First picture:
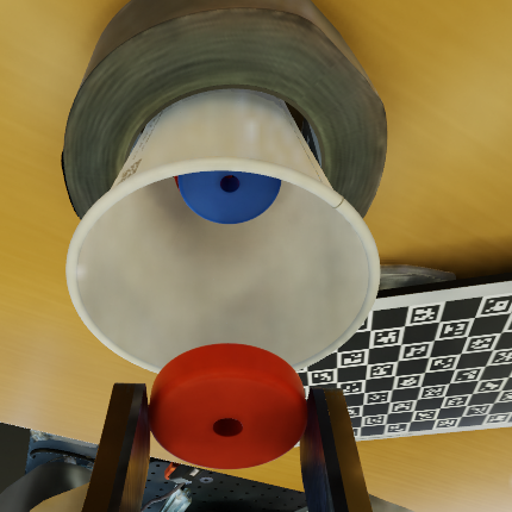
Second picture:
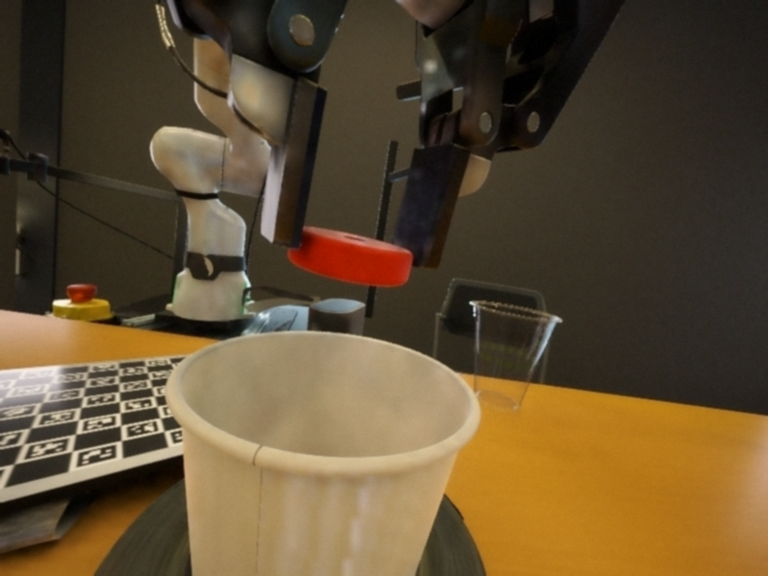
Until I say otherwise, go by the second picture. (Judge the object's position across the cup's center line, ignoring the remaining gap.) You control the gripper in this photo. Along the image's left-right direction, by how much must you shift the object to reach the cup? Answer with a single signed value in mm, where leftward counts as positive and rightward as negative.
-0.6 mm
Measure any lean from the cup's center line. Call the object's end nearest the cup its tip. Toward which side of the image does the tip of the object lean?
Left
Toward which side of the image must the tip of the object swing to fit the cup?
Right
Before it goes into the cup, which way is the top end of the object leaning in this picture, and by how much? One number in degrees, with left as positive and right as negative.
-4°
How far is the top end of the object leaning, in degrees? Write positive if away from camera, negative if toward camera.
-6°
